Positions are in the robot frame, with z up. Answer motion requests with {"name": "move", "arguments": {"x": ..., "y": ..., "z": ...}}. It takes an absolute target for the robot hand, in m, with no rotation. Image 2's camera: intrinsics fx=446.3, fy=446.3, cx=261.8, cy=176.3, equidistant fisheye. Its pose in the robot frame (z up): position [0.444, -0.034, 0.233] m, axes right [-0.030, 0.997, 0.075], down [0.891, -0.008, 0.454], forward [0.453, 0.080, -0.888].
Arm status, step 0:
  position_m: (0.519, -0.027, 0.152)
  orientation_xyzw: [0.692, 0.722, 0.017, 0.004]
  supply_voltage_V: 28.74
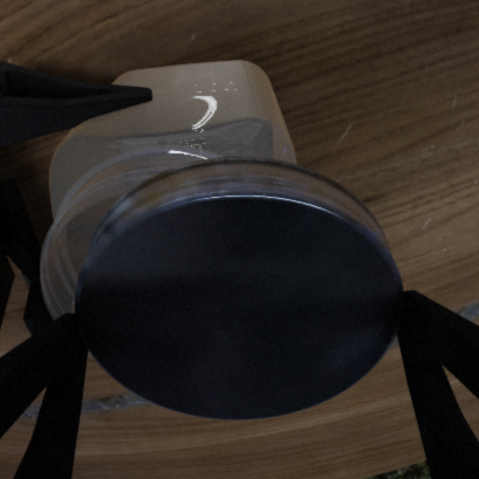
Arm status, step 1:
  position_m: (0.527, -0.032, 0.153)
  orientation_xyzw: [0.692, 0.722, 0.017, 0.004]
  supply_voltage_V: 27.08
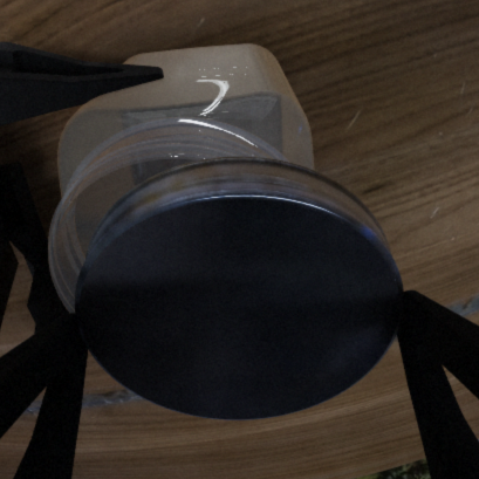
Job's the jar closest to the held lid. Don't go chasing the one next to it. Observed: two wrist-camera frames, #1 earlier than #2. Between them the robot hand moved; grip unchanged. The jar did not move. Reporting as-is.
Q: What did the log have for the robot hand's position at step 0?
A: (0.519, -0.027, 0.152)

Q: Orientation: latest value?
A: [0.692, 0.722, 0.017, 0.004]

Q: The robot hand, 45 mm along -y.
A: {"name": "move", "arguments": {"x": 0.527, "y": -0.077, "z": 0.153}}
